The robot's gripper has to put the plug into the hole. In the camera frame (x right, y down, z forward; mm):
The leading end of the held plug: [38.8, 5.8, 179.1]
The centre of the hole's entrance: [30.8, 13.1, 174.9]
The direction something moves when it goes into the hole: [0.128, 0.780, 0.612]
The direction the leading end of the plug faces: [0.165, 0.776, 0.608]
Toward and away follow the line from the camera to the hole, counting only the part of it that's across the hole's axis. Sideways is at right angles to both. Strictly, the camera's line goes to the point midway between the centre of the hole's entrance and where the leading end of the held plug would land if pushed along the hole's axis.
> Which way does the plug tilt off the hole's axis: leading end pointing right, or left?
Right
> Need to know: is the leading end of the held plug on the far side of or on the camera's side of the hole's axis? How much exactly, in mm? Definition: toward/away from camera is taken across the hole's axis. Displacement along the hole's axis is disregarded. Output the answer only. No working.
9.0 mm to the far side
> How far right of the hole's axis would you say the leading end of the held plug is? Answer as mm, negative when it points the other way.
+7.1
